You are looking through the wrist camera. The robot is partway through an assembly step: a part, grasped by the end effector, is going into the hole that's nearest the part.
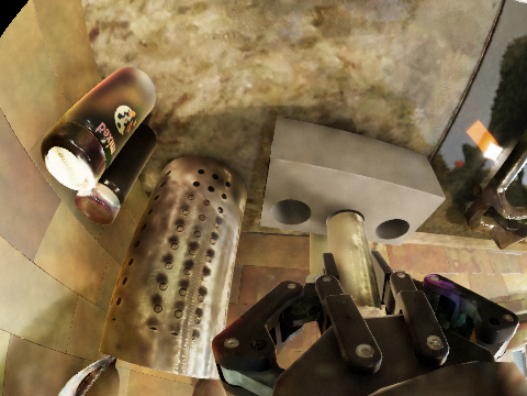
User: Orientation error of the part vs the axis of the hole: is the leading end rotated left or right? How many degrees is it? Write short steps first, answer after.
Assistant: Leading end at x=345, y=225
50 mm back along its center line: x=353, y=278
If it were straight, that would be at x=350, y=285
The difference has a component of 3.3 px right
At about 1.48 px/mm, that's 3.3 / 1.48 = 2.2 mm
Its rear end leans asin(2.2 / 50) = 3° that way, so its leading end points left
Answer: left, 3°
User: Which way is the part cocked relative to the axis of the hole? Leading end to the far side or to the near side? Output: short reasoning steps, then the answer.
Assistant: If it were straight, the part would be seen about 55° from end-on
It's seen about 45° from end-on
Its rear end leans 55 - 45 = 10° to the near side, so its leading end points to the far side
Answer: far side
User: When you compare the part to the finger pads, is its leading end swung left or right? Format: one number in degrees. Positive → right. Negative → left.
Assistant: 1
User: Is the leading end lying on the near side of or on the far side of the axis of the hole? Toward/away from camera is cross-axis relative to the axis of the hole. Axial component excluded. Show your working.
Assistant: Leading end at x=345, y=225, hole at x=345, y=221
Gap along the axis ≈ 7.0 mm
Pushed straight in, it lands at x=344, y=218
Its miss has a component of 3.0 px to the near side
Scale that way ≈ 0.73 px/mm
Offset = 3.0 / 0.73 = 4.1 mm
Answer: near side
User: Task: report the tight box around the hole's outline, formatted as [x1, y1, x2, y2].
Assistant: [326, 209, 364, 232]
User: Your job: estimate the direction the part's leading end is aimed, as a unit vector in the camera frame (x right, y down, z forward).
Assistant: [0.03, -0.72, 0.69]
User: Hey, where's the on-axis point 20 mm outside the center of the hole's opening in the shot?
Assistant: x=347, y=242
